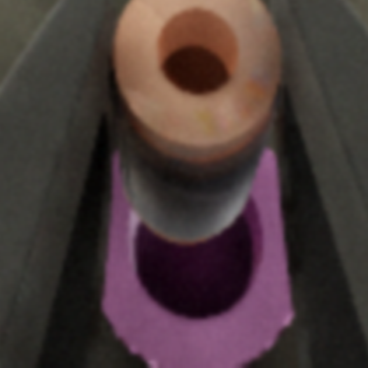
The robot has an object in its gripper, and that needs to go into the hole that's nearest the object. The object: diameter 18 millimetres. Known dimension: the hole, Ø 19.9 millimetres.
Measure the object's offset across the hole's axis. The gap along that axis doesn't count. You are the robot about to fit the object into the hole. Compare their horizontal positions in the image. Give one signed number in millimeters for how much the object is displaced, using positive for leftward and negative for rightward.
+1.4 mm

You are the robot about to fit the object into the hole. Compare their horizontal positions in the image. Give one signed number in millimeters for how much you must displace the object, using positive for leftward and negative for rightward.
-1.4 mm
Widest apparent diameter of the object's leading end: 132 px
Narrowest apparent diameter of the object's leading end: 115 px

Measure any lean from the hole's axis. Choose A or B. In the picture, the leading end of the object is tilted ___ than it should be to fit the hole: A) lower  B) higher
A

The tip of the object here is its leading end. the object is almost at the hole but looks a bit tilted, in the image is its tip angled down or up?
its tip is angled down.
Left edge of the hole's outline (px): [127, 235]

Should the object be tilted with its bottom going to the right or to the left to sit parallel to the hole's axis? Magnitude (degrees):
1 degree right

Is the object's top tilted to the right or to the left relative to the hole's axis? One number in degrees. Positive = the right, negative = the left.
1
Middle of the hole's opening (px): [195, 235]
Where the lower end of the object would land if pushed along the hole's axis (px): [184, 187]

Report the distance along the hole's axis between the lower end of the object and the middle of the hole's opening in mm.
Unclear from nearly end-on: probably 7 to 25 mm. A look from the side would help.
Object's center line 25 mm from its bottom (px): [189, 132]

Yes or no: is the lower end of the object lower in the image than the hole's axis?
No

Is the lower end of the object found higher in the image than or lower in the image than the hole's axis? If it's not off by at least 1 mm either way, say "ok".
Higher
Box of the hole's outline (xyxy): [128, 159, 262, 318]
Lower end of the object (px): [184, 175]
